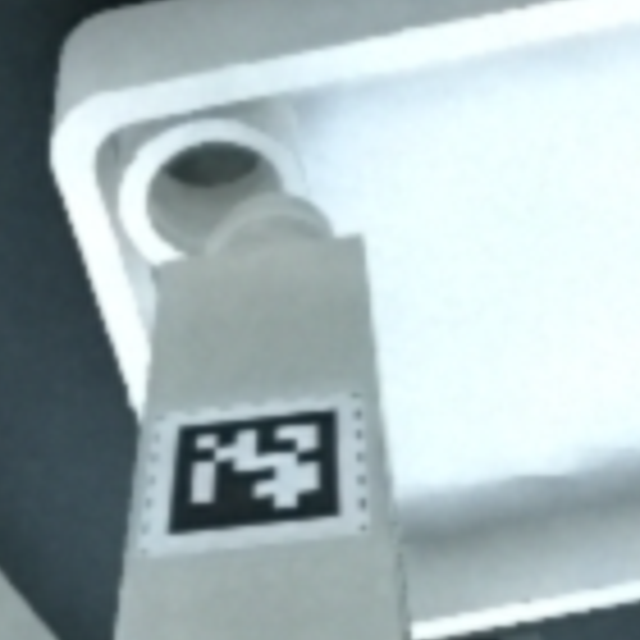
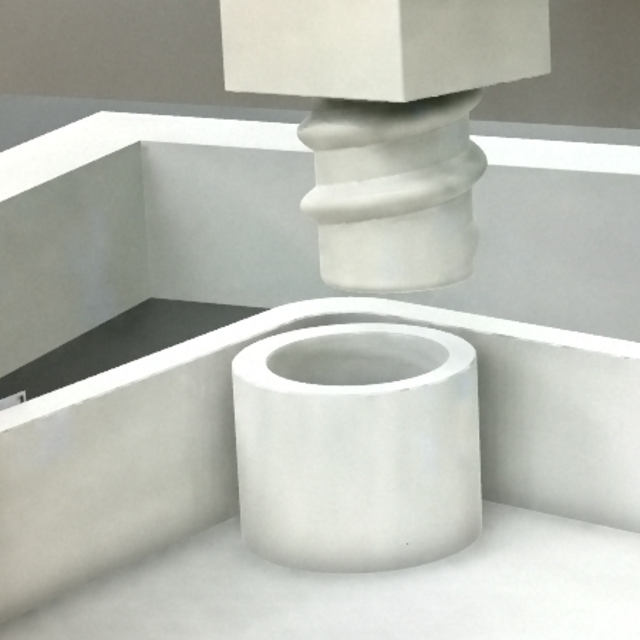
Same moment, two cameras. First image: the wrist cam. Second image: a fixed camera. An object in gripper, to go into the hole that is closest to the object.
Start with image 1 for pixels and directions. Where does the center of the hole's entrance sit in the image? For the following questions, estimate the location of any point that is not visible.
(217, 203)
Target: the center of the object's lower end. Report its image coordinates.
(276, 242)
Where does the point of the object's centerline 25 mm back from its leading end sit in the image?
(276, 326)
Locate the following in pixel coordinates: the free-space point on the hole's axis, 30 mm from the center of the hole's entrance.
(224, 305)
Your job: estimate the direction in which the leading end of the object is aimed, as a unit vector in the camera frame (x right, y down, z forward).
[-0.03, -0.58, 0.81]
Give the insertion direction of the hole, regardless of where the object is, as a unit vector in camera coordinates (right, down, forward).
[-0.09, -0.62, 0.78]
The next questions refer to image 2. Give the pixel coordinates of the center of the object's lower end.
(398, 279)
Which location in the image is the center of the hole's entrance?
(356, 358)
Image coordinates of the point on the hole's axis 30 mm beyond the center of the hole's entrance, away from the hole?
(346, 138)
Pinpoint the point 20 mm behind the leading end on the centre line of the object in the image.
(391, 127)
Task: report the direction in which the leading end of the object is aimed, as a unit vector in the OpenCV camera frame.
[0.04, 0.98, 0.21]
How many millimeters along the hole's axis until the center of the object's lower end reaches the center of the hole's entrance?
12.6 mm
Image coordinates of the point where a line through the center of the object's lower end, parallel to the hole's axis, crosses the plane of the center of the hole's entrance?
(402, 372)
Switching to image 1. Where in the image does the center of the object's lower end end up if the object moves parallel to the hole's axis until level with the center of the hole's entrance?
(271, 202)
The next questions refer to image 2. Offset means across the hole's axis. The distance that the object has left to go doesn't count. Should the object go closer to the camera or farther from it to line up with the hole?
Farther
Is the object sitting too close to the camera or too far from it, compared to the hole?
Too close
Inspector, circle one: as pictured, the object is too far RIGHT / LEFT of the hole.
Right
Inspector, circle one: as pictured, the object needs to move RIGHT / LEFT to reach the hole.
Left
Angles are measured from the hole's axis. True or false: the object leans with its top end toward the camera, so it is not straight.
False
